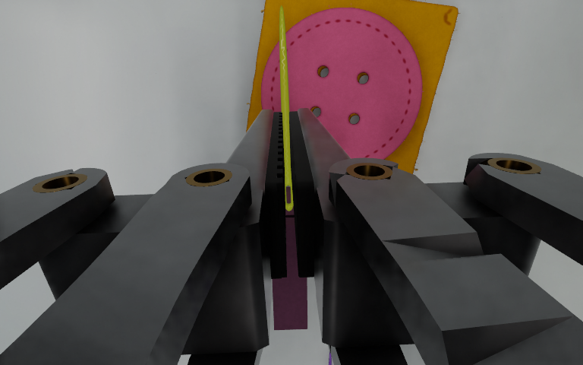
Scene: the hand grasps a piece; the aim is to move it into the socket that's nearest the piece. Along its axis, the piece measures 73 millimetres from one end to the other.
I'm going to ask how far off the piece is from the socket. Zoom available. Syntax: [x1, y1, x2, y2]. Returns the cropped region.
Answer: [240, 120, 340, 220]
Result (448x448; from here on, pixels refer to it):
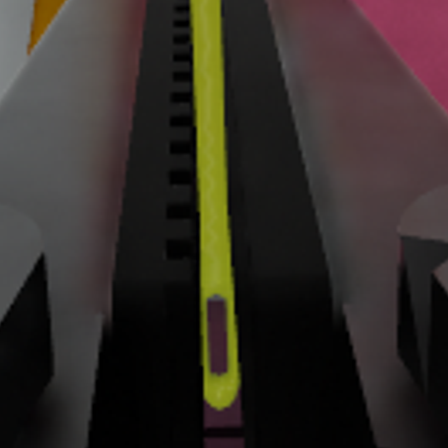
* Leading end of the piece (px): [220, 406]
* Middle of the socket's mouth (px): [228, 432]
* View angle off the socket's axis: 71 degrees
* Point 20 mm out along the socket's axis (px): [222, 215]
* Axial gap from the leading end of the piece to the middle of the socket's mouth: 2.2 mm
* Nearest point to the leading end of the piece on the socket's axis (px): [227, 409]
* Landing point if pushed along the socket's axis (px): [220, 428]
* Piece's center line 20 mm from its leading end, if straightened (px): [214, 189]
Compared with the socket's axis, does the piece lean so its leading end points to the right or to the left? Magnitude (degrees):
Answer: Right, 1 degree
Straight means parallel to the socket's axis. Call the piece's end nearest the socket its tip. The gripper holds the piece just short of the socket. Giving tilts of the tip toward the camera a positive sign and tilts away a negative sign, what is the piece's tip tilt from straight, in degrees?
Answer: -16°
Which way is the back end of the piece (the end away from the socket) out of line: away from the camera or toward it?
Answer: Toward it
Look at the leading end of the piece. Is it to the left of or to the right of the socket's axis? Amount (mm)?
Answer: Left, 0.7 mm
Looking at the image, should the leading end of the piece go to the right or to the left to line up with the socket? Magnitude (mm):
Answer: Right, 0.7 mm
